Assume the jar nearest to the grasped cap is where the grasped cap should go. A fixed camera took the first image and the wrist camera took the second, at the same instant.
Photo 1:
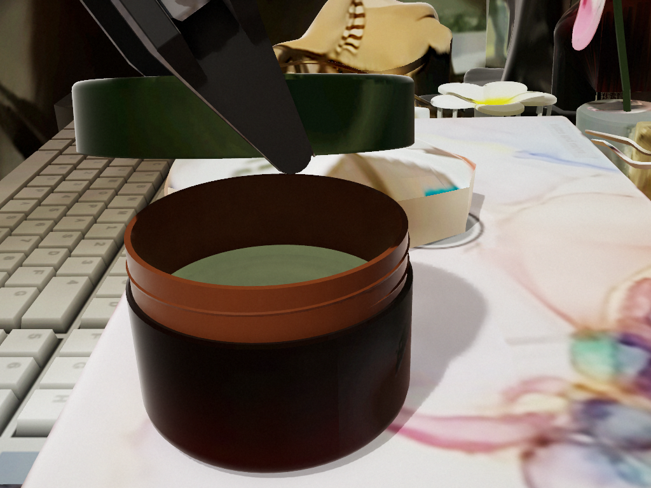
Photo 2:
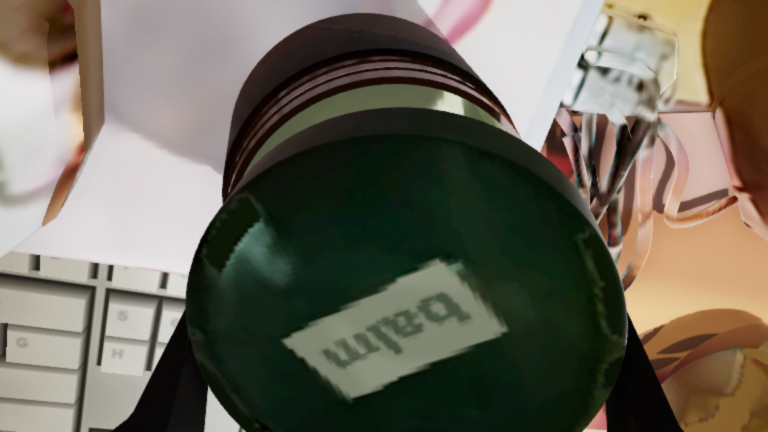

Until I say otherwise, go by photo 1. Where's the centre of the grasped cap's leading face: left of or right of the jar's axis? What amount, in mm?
left, 3 mm
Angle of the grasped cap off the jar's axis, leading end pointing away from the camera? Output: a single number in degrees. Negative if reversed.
-15
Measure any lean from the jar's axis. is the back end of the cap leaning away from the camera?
yes
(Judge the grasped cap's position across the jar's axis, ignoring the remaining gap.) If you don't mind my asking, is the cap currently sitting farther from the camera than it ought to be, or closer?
closer
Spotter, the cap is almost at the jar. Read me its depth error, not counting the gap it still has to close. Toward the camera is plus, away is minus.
+1 mm
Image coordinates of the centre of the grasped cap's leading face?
[249, 146]
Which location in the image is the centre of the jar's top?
[267, 221]
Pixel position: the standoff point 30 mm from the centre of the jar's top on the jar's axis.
[260, 108]
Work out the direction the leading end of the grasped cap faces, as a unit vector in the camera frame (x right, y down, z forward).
[0.02, 0.98, 0.19]
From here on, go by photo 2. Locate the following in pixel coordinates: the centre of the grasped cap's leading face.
[404, 297]
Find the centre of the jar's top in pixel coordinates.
[387, 229]
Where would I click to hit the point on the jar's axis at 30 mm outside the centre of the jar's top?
[411, 313]
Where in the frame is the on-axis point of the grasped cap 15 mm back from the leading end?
[399, 344]
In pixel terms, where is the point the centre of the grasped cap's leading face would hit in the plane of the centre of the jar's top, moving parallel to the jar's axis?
[388, 241]
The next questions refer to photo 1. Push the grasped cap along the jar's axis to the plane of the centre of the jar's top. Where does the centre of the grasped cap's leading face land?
[254, 223]
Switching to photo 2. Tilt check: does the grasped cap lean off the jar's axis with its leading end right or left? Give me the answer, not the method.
right
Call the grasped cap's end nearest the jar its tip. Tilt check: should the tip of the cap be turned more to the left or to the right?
left
